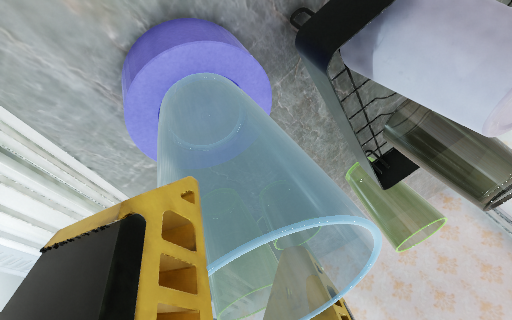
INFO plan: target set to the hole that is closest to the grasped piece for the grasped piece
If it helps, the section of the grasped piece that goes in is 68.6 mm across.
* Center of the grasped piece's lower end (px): (204, 114)
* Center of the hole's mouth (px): (206, 116)
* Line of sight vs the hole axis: 37 degrees
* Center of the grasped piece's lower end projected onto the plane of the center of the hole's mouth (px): (203, 111)
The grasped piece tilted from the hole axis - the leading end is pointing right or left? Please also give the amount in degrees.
Right, 1 degree
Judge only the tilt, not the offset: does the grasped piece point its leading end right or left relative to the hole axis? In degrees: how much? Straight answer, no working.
Right, 1 degree
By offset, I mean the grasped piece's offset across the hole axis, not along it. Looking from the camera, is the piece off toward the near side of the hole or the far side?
Near side
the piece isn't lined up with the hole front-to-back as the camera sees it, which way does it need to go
back, away from the camera
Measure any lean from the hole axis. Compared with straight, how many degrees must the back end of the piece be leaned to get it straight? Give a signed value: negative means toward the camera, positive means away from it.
+6°
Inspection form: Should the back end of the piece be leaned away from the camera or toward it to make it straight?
The back end should be leaned 6° away from the camera.
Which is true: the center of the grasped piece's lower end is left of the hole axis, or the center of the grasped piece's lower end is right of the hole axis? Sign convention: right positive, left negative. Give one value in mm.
-0.1
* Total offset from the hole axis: 5.3 mm
